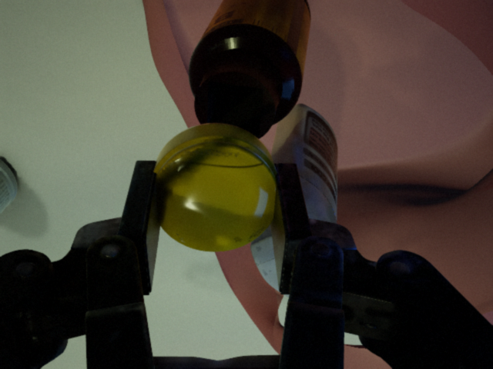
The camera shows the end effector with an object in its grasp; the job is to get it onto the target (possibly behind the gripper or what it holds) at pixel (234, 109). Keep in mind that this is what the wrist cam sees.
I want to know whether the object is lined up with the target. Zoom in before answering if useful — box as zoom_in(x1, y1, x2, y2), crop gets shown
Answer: zoom_in(100, 0, 330, 230)
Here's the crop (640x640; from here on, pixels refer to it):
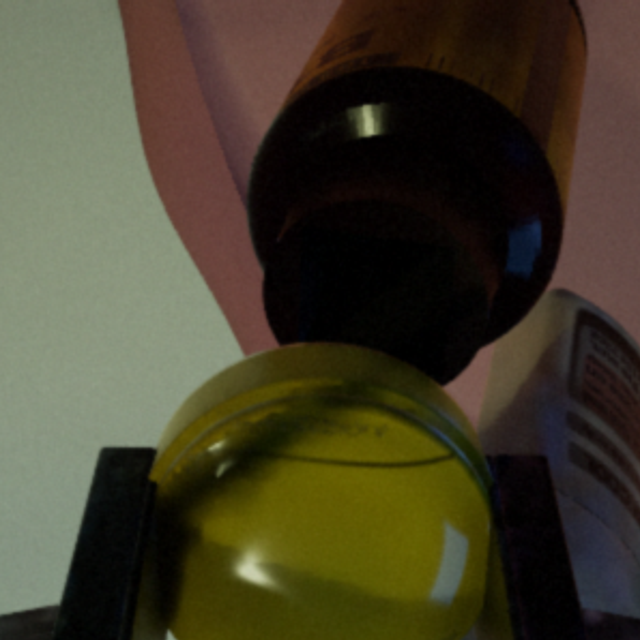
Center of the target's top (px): [374, 305]
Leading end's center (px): [320, 498]
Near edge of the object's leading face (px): [365, 347]
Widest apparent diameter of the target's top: 230 px
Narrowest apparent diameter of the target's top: 198 px
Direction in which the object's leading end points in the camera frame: [-0.07, -0.51, 0.86]
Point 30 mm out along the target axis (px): [333, 424]
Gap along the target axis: 39.9 mm
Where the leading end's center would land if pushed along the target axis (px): [375, 329]
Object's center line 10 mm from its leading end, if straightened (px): [302, 550]
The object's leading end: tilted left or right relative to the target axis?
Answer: Left
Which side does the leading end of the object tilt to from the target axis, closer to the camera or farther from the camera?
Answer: Farther
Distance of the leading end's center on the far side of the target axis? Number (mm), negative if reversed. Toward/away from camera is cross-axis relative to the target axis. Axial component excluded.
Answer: 3.6
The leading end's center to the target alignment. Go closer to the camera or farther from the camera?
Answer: Closer
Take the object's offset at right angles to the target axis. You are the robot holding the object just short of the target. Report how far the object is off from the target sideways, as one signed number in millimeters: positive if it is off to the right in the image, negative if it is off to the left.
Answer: +1.3 mm
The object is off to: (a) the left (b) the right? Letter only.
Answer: b
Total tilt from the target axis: 14 degrees
